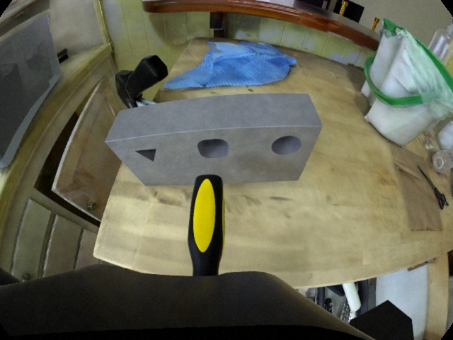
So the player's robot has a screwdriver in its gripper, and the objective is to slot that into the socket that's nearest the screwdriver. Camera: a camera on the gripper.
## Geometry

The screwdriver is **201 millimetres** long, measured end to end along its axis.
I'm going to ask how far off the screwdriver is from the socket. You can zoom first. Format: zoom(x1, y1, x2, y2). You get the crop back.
zoom(100, 100, 330, 330)
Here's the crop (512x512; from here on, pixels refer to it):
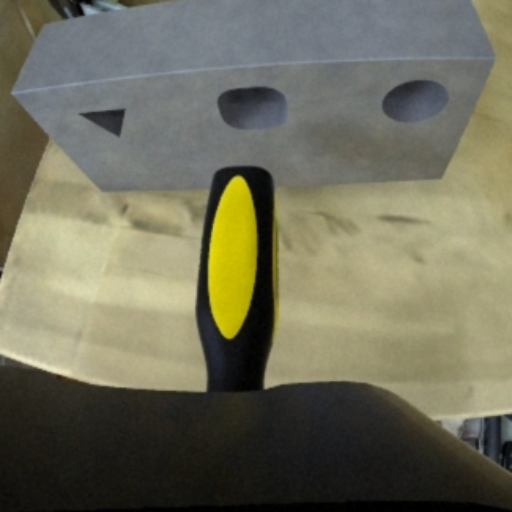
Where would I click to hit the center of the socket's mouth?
[253, 109]
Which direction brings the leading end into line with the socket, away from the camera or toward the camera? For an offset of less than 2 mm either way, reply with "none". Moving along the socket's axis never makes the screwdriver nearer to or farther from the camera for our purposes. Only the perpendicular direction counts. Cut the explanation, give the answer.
toward
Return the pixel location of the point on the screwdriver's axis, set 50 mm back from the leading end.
[238, 308]
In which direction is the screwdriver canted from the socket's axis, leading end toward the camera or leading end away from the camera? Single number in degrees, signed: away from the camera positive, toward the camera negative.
0
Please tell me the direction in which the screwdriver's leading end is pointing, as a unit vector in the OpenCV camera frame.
[0.01, -0.86, 0.52]
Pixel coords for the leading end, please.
[244, 175]
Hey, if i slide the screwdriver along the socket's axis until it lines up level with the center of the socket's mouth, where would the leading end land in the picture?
[248, 113]
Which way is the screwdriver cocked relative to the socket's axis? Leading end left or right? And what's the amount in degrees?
0°
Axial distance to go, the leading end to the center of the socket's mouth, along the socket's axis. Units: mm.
28.9 mm
